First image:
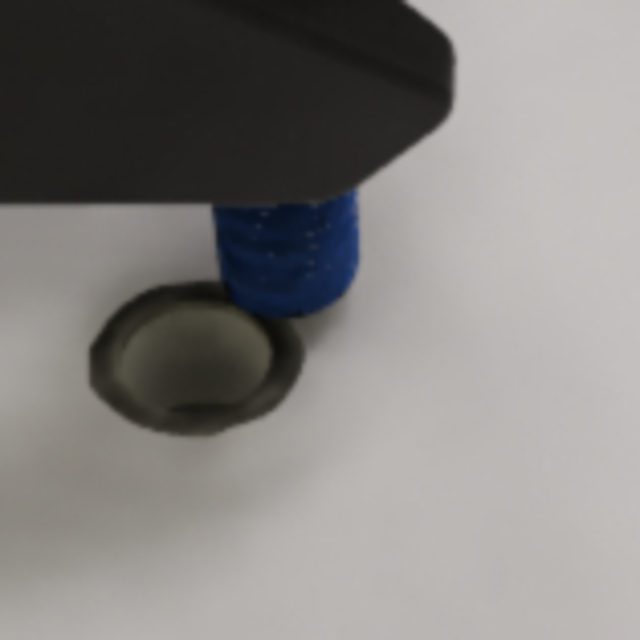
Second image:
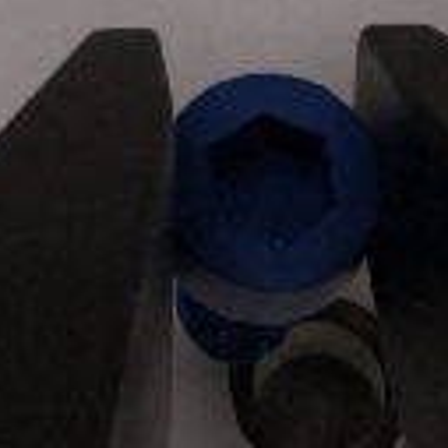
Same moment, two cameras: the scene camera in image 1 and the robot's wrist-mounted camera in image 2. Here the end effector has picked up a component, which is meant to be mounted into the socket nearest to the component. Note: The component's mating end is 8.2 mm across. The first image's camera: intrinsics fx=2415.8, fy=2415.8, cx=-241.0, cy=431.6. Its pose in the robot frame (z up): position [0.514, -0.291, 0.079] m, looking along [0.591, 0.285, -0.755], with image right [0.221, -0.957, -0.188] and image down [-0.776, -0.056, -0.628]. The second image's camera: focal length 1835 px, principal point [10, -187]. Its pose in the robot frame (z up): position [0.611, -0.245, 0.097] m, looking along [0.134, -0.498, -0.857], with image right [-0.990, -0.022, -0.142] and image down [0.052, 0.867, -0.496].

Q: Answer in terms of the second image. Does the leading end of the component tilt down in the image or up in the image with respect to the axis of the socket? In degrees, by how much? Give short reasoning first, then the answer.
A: Leading end at [234, 303]
20 mm back along its center line: [259, 218]
If it were straight, that would be at [221, 214]
The difference has a component of 4.5 px down in the image
At about 16.33 px/mm, that's 4.5 / 16.33 = 0.3 mm
Its upper end leans asin(0.3 / 20) = 1° that way, so its leading end points up in the image
Answer: up, 1°
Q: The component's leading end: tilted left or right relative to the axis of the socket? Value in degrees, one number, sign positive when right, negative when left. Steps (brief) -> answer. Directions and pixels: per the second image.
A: Leading end at [234, 303]
20 mm back along its center line: [259, 218]
If it were straight, that would be at [221, 214]
The difference has a component of 38.0 px right
At about 16.81 px/mm, that's 38.0 / 16.81 = 2.3 mm
Its upper end leans asin(2.3 / 20) = 7° that way, so its leading end points left
Answer: -7
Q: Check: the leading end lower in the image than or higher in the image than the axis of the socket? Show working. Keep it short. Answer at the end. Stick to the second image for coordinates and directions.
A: Leading end at [234, 303], socket at [318, 385]
Gap along the axis ≈ 2.3 mm
Pushed straight in, it lands at [235, 312]
Its miss has a component of 76.1 px up in the image
Scale that way ≈ 14.6 px/mm
Offset = 76.1 / 14.6 = 5.2 mm
Answer: higher
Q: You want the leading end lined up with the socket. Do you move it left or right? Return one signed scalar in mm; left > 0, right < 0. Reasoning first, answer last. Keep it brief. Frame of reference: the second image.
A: Leading end at [234, 303], socket at [318, 385]
Gap along the axis ≈ 2.3 mm
Pushed straight in, it lands at [235, 312]
Its miss has a component of 78.0 px left
Scale that way ≈ 14.51 px/mm
Offset = 78.0 / 14.51 = 5.4 mm
Answer: -5.4
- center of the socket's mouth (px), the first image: [194, 355]
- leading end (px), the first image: [288, 265]
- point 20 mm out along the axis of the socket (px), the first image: [175, 113]
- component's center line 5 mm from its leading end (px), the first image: [285, 215]
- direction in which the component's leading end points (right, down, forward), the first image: [0.22, 0.54, 0.81]
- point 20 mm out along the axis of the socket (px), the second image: [319, 308]
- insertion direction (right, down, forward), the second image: [0.14, 0.50, 0.86]
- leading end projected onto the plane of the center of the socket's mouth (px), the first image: [289, 291]
